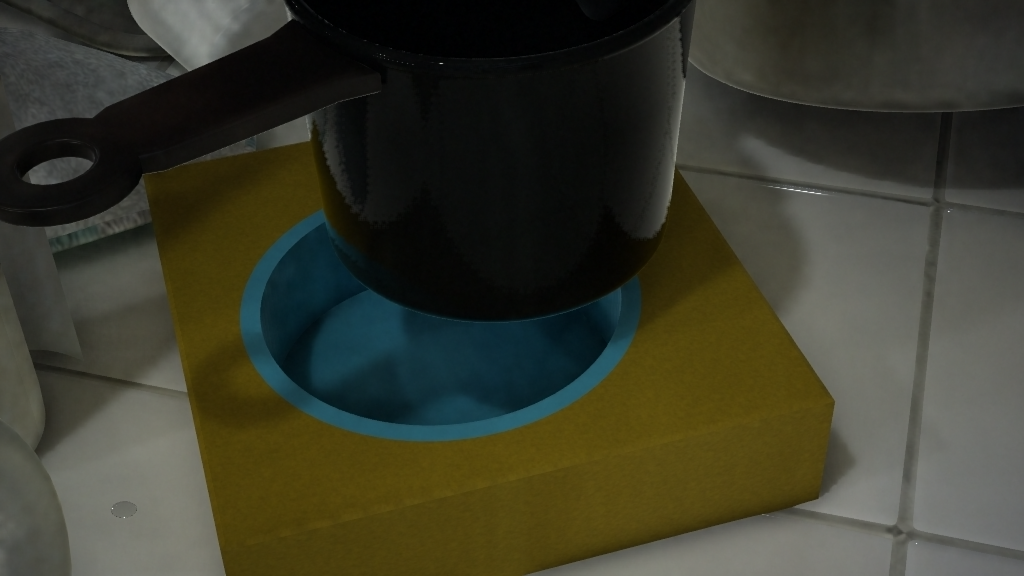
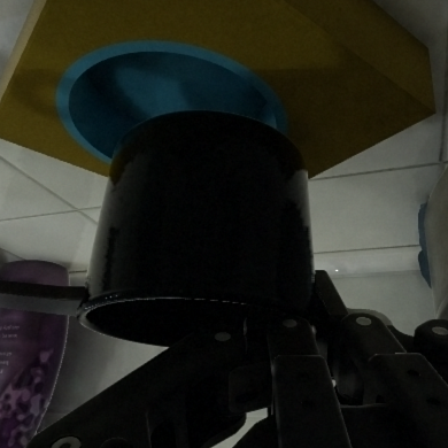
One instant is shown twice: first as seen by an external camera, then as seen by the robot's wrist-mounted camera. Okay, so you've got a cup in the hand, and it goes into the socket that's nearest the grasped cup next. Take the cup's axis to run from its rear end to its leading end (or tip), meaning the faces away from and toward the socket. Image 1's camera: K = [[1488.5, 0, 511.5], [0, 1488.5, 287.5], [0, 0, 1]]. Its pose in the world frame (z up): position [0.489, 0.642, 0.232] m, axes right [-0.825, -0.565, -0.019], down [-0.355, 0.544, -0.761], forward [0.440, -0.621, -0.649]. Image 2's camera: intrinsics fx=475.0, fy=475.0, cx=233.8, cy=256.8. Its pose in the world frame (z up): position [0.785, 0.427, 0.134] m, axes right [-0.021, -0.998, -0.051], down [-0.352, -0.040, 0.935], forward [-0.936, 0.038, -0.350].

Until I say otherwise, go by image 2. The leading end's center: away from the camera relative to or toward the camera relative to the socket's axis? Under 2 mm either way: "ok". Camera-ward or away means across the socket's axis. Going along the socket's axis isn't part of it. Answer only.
away
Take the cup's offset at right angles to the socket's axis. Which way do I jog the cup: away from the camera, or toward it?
toward
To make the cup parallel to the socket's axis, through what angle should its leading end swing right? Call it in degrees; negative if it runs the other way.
0
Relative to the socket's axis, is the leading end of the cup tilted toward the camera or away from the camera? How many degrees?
away, 1°
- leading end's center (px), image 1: (498, 221)
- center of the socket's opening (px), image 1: (441, 296)
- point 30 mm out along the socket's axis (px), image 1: (433, 181)
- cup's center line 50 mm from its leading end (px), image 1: (490, 7)
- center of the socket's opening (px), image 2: (174, 128)
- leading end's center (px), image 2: (211, 166)
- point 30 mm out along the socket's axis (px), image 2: (166, 200)
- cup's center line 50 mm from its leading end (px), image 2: (202, 296)
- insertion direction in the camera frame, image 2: [0.05, -0.94, 0.35]
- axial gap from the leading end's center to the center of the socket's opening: 12.9 mm
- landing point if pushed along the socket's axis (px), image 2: (213, 137)
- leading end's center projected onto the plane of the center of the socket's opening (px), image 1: (499, 268)
